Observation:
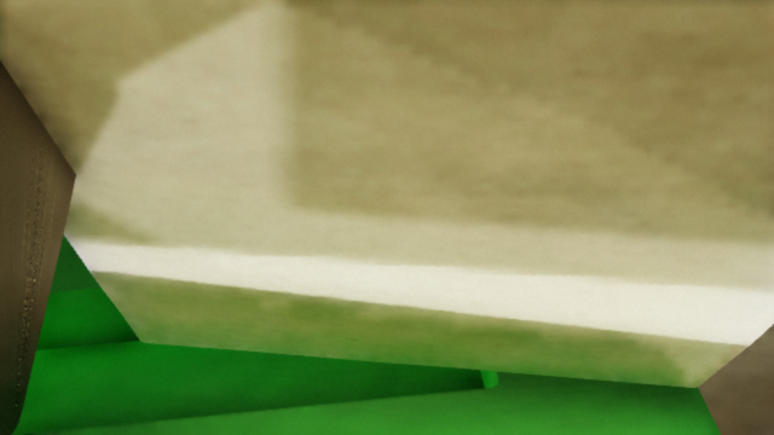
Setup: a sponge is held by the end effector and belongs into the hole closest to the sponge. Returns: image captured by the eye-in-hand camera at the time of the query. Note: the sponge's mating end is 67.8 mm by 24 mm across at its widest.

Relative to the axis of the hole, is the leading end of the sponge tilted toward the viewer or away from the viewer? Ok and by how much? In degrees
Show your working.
If it were straight, the sponge would be seen about 49° from end-on
It's seen about 23° from end-on
Its rear end leans 49 - 23 = 26° toward the viewer, so its leading end points away from the viewer
So: 26 degrees away
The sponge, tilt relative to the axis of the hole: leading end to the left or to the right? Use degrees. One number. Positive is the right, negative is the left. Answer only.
1
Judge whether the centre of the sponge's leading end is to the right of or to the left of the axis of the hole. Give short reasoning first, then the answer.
Leading end at [423, 276], hole at [228, 338]
Gap along the axis ≈ 12.2 mm
Pushed straight in, it lands at [425, 345]
Its miss has a component of 195.1 px to the right
Scale that way ≈ 7.36 px/mm
Offset = 195.1 / 7.36 = 26.5 mm
So: right
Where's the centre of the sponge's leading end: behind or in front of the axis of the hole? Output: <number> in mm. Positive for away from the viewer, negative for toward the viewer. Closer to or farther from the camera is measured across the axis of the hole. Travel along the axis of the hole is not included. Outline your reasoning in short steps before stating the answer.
Leading end at [423, 276], hole at [228, 338]
Gap along the axis ≈ 12.2 mm
Pushed straight in, it lands at [425, 345]
Its miss has a component of 33.3 px toward the viewer
Scale that way ≈ 5.17 px/mm
Offset = 33.3 / 5.17 = 6.4 mm
So: -6.4
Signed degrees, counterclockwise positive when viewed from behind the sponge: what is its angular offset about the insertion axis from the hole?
-10
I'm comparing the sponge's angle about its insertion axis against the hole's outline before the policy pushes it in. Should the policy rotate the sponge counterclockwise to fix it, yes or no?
Yes.
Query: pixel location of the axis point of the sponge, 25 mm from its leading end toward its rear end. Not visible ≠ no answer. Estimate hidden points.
[433, 181]
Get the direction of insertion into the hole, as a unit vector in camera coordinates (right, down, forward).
[0.05, 0.80, 0.60]
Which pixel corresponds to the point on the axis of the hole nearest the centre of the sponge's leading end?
[213, 271]
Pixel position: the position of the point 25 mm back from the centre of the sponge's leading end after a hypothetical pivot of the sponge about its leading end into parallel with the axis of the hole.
[418, 103]
